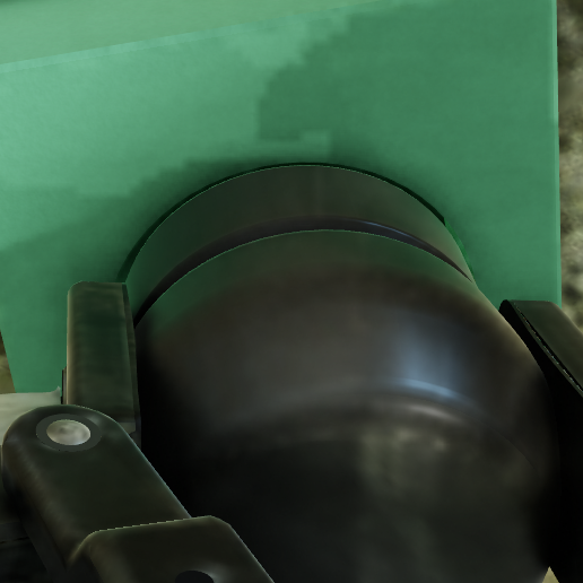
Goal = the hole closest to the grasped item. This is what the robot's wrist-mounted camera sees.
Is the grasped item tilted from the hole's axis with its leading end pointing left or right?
Right
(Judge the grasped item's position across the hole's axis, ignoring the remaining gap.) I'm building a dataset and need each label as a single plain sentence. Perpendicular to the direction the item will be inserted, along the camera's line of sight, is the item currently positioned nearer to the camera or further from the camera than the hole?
It is positioned nearer to the camera.
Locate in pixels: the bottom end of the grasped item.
(293, 316)
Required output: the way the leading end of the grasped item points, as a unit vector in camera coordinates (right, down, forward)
[0.01, -0.43, 0.90]
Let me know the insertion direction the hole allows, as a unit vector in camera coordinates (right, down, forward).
[-0.02, -0.43, 0.90]
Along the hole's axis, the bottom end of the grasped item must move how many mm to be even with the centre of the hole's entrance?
9.1 mm
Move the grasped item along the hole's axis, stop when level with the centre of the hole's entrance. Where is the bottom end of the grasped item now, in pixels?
(282, 277)
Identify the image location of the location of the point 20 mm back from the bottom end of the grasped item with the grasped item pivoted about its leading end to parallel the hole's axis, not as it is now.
(322, 415)
